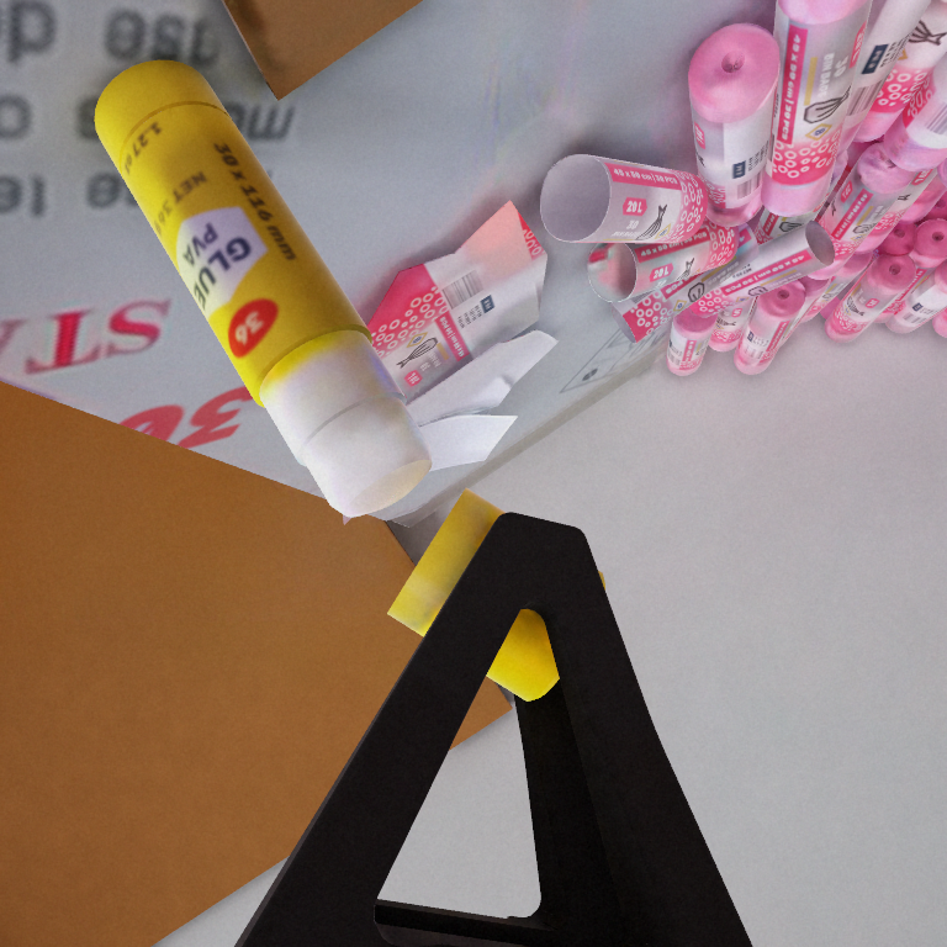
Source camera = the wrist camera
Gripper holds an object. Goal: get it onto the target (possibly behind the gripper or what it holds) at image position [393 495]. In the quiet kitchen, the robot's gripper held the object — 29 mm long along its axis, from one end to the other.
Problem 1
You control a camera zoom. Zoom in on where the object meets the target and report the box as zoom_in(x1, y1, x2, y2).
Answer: zoom_in(300, 420, 640, 760)
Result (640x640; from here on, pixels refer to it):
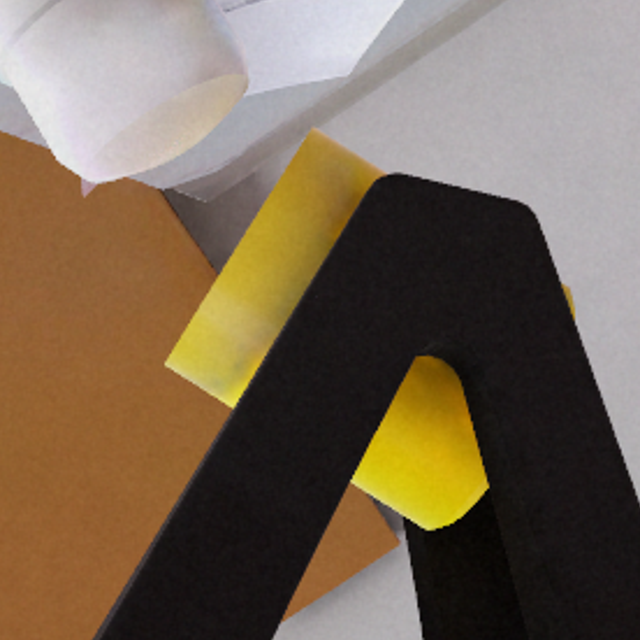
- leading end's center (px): (239, 244)
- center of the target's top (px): (177, 141)
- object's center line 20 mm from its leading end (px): (421, 358)
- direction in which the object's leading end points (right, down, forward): [-0.85, -0.53, 0.01]
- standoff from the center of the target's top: 11.5 mm
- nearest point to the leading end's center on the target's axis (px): (241, 243)
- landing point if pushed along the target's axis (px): (175, 142)
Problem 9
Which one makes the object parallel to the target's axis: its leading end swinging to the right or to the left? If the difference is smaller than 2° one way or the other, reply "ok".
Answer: right
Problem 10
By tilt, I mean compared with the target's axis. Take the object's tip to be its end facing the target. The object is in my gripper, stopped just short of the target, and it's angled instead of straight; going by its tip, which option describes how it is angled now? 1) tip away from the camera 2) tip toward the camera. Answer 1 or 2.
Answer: 2
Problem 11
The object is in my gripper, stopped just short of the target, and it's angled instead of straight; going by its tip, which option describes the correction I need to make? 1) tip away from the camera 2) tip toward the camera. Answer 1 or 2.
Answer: 1
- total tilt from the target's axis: 27.1°
